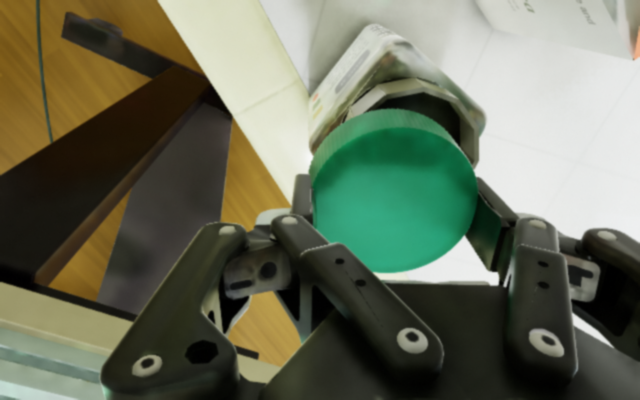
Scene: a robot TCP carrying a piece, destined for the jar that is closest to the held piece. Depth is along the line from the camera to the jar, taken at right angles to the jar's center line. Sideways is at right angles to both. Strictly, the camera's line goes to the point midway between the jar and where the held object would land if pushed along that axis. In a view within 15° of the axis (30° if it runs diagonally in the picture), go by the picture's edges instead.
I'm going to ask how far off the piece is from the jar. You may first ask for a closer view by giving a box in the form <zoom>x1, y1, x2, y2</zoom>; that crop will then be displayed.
<zoom>260, 0, 640, 380</zoom>
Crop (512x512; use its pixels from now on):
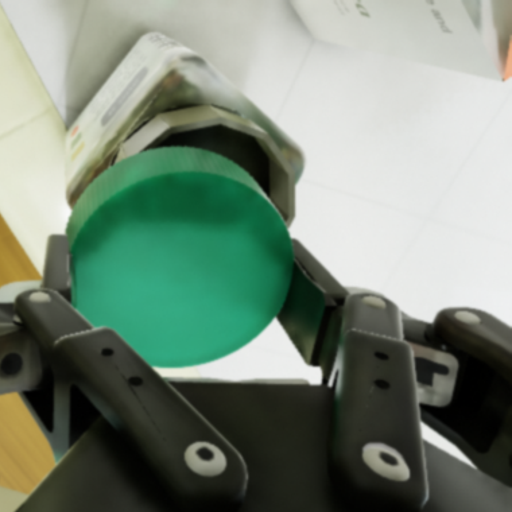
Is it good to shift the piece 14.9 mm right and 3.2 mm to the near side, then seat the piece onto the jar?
Yes. It's already straight, so go ahead.
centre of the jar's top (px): (203, 213)
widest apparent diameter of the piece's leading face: 212 px
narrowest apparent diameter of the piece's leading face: 183 px
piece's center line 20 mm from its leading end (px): (178, 280)
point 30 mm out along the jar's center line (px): (229, 255)
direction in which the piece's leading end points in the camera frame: [-0.03, -0.50, 0.87]
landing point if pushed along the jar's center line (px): (164, 241)
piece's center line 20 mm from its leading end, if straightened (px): (179, 278)
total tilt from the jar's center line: 1 degree
